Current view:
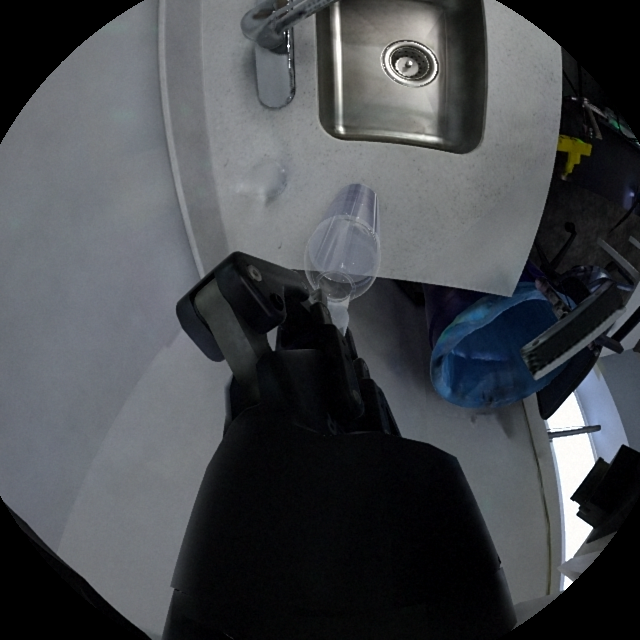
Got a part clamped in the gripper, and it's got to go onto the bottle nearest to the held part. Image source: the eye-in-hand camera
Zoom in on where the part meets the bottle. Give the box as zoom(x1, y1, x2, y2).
zoom(250, 230, 370, 350)
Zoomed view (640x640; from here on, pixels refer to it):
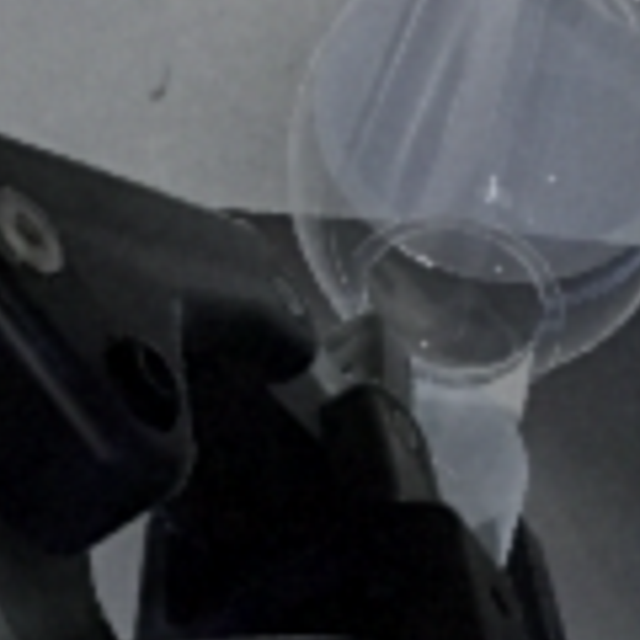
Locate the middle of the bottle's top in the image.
[450, 318]
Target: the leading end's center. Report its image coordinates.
[413, 460]
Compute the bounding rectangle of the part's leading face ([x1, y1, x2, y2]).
[303, 360, 527, 553]
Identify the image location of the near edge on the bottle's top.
[474, 224]
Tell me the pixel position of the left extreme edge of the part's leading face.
[304, 426]
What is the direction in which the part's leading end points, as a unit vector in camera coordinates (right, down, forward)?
[0.26, -0.56, 0.79]
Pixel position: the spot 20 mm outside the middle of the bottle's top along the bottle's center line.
[428, 401]
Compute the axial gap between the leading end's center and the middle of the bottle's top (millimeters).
32 mm
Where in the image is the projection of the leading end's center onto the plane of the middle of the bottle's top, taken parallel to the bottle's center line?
[451, 318]
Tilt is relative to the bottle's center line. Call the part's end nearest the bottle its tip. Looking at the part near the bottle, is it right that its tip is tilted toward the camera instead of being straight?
No
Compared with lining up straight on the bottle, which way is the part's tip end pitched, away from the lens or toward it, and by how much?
Away from the lens, 5.4°
